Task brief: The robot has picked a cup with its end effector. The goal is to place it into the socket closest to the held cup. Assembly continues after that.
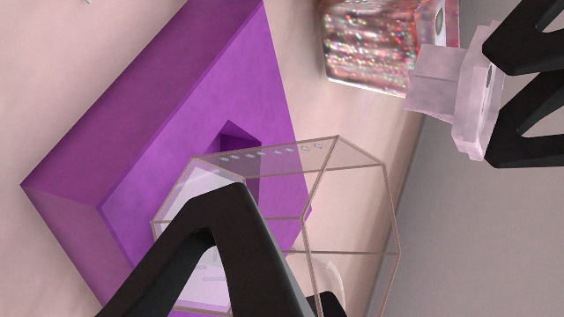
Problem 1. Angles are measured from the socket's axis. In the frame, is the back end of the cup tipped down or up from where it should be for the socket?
up
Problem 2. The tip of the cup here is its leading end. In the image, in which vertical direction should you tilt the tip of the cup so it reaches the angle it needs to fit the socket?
Up
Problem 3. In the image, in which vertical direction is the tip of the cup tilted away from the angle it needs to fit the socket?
Down
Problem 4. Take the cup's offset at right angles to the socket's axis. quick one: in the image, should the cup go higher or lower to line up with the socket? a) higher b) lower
a
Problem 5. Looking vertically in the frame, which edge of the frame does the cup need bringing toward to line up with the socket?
The top edge
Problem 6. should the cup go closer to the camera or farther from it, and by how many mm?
farther from the camera, 15.4 mm
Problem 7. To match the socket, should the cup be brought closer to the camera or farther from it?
Farther
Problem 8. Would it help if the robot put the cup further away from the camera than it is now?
Yes
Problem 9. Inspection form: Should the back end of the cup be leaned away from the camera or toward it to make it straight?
The back end should be leaned 11° away from the camera.
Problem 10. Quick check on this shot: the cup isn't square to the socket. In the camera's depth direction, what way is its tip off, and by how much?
Away from the camera, 11°
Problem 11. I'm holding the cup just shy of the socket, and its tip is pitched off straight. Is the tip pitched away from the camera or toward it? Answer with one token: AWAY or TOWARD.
AWAY
